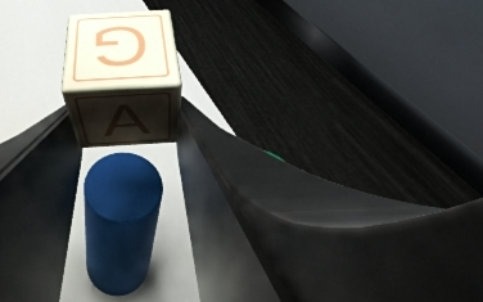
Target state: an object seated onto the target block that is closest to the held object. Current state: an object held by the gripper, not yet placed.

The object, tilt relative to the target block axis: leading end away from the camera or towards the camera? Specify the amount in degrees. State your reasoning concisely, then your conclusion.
Leading end at [127, 107]
20 mm back along its center line: [124, 67]
If it were straight, that would be at [131, 59]
The difference has a component of 7.8 px towards the camera
At about 2.27 px/mm, that's 7.8 / 2.27 = 3.4 mm
Its top leans asin(3.4 / 20) = 10° that way, so its leading end points away from the camera
Answer: 10° away

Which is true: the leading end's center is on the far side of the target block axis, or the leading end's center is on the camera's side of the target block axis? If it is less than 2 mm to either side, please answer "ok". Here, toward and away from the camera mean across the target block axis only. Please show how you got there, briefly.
Leading end at [127, 107], target block at [123, 184]
Gap along the axis ≈ 32.9 mm
Pushed straight on, it lands at [123, 169]
Its miss has a component of 14.5 px away from the camera
Scale that way ≈ 2.39 px/mm
Offset = 14.5 / 2.39 = 6.1 mm
Answer: Far side

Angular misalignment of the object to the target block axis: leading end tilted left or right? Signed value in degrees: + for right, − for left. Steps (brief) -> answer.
Leading end at [127, 107]
20 mm back along its center line: [124, 67]
If it were straight, that would be at [131, 59]
The difference has a component of 5.7 px left
At about 3.51 px/mm, that's 5.7 / 3.51 = 1.6 mm
Its top leans asin(1.6 / 20) = 5° that way, so its leading end points right
Answer: 5

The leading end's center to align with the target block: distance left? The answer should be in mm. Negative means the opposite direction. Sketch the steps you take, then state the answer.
Leading end at [127, 107], target block at [123, 184]
Gap along the axis ≈ 32.9 mm
Pushed straight on, it lands at [123, 169]
Its miss has a component of 1.6 px left
Scale that way ≈ 2.75 px/mm
Offset = 1.6 / 2.75 = 0.6 mm
Answer: -0.6
